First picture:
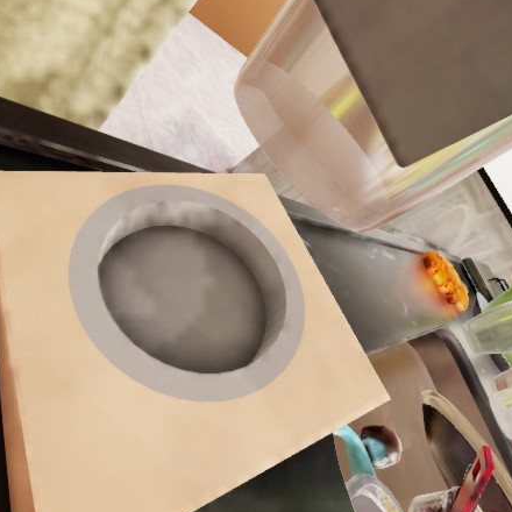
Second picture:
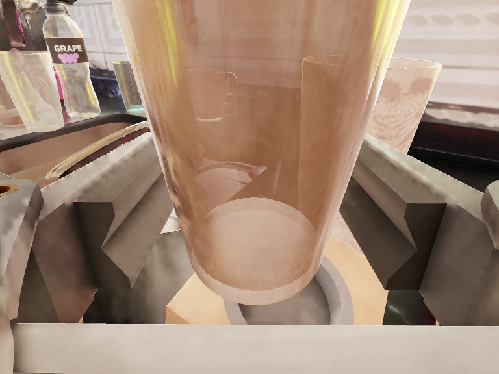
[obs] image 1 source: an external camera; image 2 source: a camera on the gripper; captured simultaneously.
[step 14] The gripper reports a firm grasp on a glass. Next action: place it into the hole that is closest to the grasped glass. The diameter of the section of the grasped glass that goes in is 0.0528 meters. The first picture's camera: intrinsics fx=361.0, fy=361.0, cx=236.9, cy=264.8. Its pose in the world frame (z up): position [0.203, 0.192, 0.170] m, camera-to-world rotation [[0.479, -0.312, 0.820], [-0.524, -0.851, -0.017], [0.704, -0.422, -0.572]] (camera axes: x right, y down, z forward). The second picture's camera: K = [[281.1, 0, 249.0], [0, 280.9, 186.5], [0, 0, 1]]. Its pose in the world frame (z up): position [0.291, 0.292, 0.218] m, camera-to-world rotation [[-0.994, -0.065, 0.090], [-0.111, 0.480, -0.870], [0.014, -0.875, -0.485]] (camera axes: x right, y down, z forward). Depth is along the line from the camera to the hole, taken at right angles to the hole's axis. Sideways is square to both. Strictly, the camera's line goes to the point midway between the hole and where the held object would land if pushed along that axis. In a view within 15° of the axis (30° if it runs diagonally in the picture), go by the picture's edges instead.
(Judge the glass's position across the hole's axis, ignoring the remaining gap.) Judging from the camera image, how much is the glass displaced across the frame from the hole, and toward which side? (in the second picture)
22.7 mm toward the left
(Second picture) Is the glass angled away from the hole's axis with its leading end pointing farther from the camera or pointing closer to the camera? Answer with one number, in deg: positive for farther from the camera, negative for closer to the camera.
-1
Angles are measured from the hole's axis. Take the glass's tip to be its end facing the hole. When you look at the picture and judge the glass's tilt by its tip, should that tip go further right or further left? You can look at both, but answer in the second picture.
The tip should go further left.
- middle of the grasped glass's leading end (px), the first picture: [307, 155]
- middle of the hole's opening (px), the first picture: [201, 276]
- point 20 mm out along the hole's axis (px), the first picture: [230, 233]
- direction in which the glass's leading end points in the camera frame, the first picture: [-0.63, 0.53, 0.57]
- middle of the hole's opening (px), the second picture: [289, 292]
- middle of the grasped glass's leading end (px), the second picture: [255, 248]
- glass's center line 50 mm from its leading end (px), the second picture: [257, 134]
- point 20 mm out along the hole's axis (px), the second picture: [304, 273]
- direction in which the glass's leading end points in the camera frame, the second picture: [0.00, 0.81, 0.59]
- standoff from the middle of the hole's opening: 33.7 mm
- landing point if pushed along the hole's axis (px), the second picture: [238, 285]
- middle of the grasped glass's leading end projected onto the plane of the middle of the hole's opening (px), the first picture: [249, 232]
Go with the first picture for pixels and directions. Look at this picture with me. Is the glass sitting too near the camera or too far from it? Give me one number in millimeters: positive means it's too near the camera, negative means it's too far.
-25.9 mm
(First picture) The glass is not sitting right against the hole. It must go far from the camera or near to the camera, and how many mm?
Near to the camera, by 25.9 mm.
